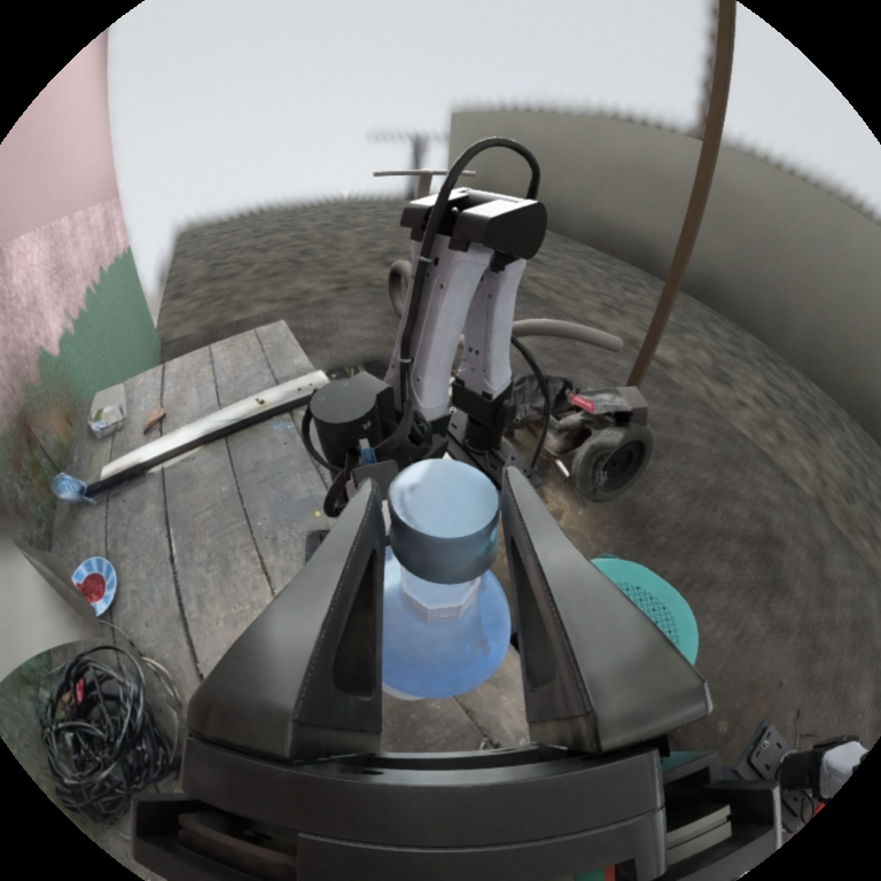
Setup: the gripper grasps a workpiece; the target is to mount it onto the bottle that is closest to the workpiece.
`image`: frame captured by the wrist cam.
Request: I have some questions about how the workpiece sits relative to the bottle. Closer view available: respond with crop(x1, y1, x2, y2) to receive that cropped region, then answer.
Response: crop(350, 450, 560, 660)
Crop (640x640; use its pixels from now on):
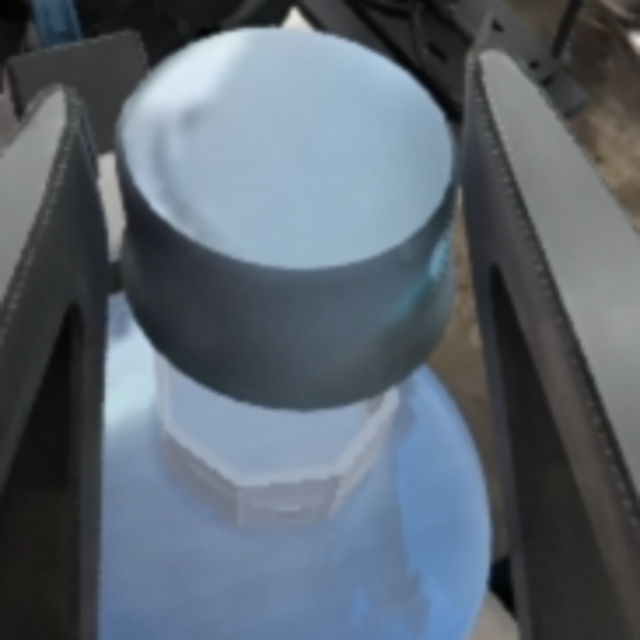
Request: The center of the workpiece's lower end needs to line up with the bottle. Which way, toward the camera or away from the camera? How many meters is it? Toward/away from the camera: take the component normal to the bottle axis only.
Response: toward, 0.004 m
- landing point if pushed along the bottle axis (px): (279, 336)
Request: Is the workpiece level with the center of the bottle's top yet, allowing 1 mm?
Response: no
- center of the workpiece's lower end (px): (287, 268)
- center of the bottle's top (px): (277, 371)
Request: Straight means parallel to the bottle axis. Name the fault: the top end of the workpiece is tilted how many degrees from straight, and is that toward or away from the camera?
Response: 5 degrees away from the camera
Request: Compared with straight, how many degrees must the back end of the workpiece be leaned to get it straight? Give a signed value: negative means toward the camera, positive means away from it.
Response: -5°
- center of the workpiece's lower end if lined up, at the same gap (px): (285, 306)
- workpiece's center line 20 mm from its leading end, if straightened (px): (302, 156)
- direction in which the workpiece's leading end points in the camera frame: [-0.05, 0.77, 0.64]
